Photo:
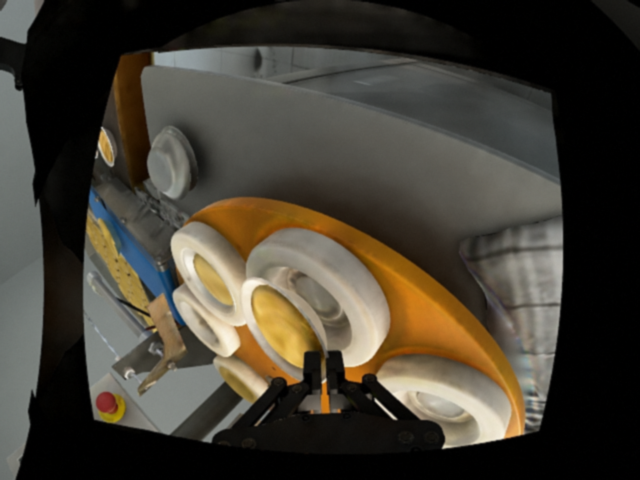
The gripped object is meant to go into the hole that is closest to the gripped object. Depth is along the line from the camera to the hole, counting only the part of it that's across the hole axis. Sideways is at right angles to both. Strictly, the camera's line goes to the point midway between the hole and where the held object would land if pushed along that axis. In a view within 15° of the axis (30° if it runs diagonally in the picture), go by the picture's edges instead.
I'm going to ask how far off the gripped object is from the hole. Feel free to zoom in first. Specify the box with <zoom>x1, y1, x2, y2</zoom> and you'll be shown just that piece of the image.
<zoom>240, 240, 400, 400</zoom>
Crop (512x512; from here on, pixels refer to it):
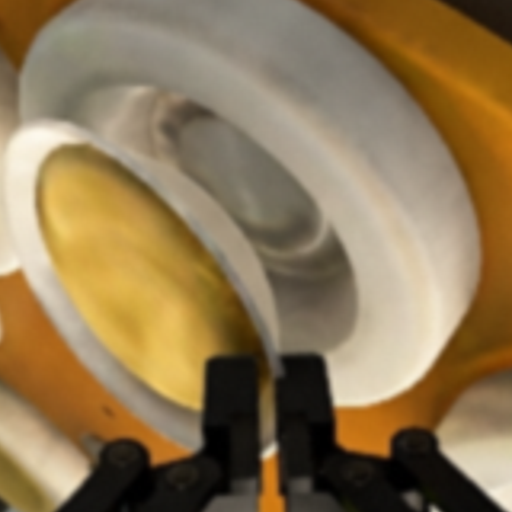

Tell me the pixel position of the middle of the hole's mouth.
(206, 232)

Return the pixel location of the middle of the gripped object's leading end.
(183, 261)

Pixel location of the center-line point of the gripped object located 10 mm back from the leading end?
(145, 290)

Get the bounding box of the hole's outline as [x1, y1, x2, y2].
[75, 86, 355, 359]

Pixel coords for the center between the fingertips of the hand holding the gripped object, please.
(264, 360)

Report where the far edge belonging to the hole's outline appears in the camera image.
(153, 287)

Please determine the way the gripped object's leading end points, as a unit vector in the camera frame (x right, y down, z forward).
[0.66, -0.39, 0.64]

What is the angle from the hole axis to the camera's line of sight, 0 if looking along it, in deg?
60

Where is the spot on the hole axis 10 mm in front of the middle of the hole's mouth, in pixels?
(176, 264)

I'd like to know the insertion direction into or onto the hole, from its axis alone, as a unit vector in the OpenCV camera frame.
[0.57, -0.50, 0.65]

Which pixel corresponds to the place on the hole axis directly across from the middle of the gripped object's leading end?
(169, 271)

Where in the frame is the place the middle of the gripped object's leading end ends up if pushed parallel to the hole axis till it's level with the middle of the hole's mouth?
(220, 222)

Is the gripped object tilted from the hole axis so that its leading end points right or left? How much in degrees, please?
8° right

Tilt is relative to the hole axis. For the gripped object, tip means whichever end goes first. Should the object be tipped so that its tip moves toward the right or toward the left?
Its tip should move toward the left.

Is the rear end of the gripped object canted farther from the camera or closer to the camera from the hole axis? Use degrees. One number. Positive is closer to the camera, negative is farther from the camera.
1

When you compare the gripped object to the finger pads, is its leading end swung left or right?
right

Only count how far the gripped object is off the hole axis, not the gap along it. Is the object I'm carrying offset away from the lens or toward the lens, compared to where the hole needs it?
It's offset toward the lens.

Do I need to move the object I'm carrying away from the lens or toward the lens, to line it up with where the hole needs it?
I need to move it away from the lens.
